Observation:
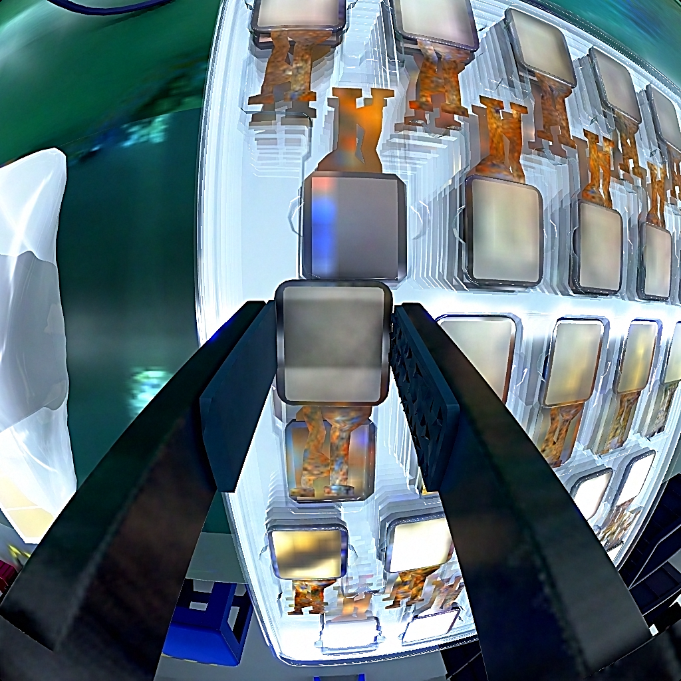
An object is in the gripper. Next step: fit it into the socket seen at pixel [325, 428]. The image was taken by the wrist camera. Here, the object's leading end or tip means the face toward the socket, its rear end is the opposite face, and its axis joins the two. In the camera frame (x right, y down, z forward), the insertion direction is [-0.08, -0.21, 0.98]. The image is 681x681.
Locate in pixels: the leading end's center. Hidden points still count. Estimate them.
(333, 344)

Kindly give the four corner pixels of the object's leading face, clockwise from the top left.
(275, 279), (392, 280), (387, 404), (278, 403)

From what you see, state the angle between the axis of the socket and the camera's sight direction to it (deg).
27.1 deg

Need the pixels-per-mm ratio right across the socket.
3.0

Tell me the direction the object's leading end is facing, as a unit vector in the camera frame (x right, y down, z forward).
[-0.01, -0.18, 0.98]

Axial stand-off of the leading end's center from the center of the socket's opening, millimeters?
3.0 mm

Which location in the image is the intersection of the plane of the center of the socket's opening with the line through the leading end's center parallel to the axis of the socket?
(332, 342)

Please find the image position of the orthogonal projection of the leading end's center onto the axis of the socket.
(326, 432)

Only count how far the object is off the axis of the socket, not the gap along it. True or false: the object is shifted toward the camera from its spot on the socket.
True

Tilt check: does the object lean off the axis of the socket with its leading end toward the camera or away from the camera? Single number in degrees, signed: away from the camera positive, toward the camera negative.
1.8

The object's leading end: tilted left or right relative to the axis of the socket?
Right

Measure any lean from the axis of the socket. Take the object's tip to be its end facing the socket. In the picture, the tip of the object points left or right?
right
